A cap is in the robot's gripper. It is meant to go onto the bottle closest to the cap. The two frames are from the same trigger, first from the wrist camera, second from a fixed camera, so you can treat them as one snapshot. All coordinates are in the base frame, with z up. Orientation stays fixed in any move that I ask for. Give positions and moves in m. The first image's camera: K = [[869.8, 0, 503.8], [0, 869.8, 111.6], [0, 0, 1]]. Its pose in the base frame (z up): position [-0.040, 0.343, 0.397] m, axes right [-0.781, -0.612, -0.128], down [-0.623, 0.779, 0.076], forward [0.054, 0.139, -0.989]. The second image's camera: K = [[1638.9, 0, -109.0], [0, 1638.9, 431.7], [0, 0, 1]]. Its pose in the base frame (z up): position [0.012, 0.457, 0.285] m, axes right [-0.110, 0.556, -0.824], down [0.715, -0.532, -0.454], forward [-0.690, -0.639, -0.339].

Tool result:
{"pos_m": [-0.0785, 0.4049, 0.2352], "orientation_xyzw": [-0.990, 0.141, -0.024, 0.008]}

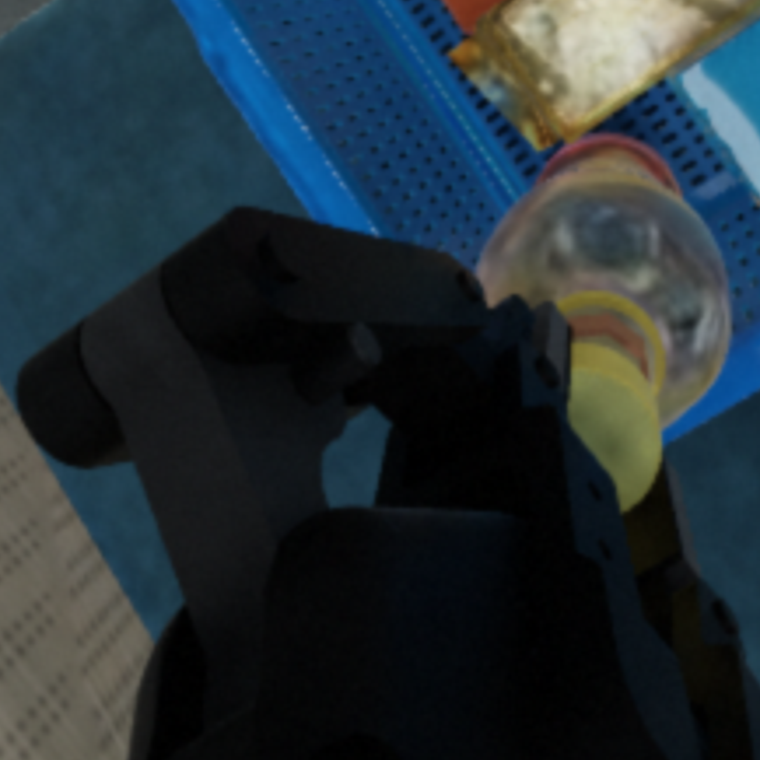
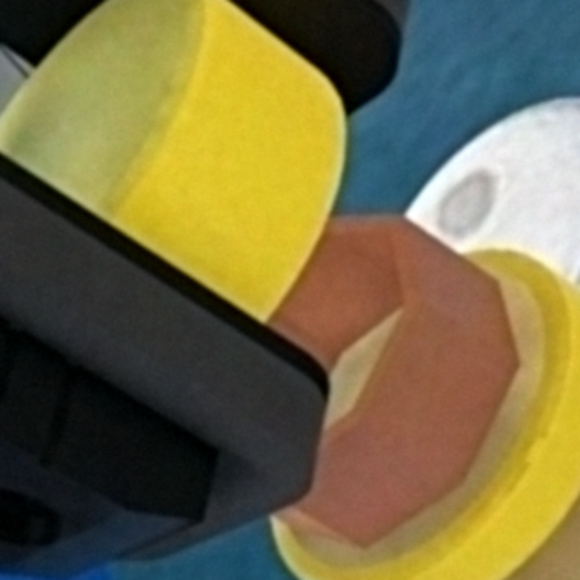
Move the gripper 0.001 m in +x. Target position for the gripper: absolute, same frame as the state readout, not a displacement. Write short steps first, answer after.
Now at [-0.0785, 0.4049, 0.2352]
Move by [0.0010, 0.0000, 0.0000]
x: -0.0785 + 0.0010 = -0.0775
y: 0.4049 + 0.0000 = 0.4049
z: 0.2352 + 0.0000 = 0.2352
So: [-0.0775, 0.4049, 0.2352]
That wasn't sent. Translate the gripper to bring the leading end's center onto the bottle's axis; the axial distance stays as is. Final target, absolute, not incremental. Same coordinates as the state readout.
[-0.0794, 0.4024, 0.2352]
